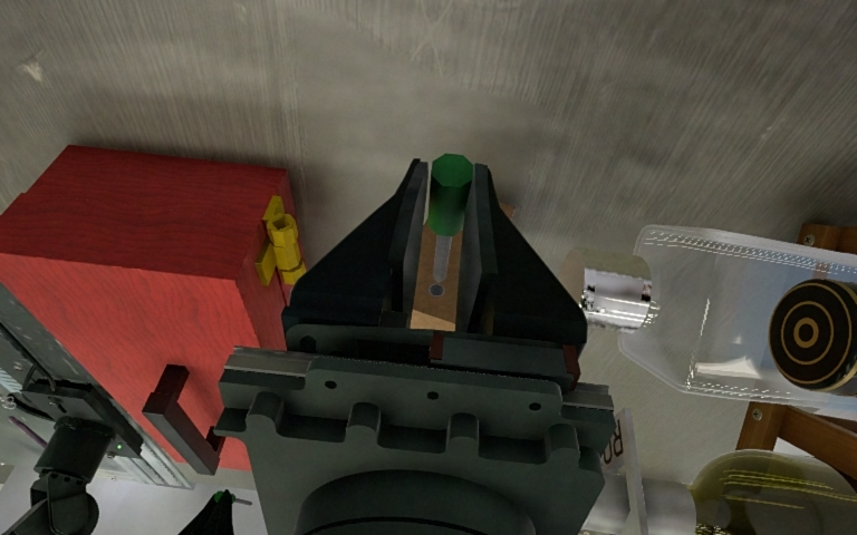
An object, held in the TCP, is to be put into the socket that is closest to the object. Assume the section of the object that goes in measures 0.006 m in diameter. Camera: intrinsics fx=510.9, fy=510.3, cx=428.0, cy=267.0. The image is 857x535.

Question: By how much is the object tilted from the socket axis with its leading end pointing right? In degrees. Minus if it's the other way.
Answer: 0
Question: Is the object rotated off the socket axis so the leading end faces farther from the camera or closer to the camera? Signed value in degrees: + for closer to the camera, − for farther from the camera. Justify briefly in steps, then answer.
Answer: If it were straight, the object would be seen about 38° from end-on
It's seen about 28° from end-on
Its back end leans 38 - 28 = 10° closer to the camera, so its leading end points farther from the camera
Final answer: -10
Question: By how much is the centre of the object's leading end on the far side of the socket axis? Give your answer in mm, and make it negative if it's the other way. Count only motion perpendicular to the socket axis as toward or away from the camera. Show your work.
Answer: Leading end at [438, 279], socket at [436, 290]
Gap along the axis ≈ 16.9 mm
Pushed straight in, it lands at [436, 301]
Its miss has a component of 10.9 px closer to the camera
Scale that way ≈ 1.65 px/mm
Offset = 10.9 / 1.65 = 6.6 mm
Final answer: -6.6
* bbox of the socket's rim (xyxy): [429, 284, 443, 295]
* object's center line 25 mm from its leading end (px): [442, 252]
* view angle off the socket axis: 37°
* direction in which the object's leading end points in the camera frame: [-0.04, 0.48, 0.87]
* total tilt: 10°
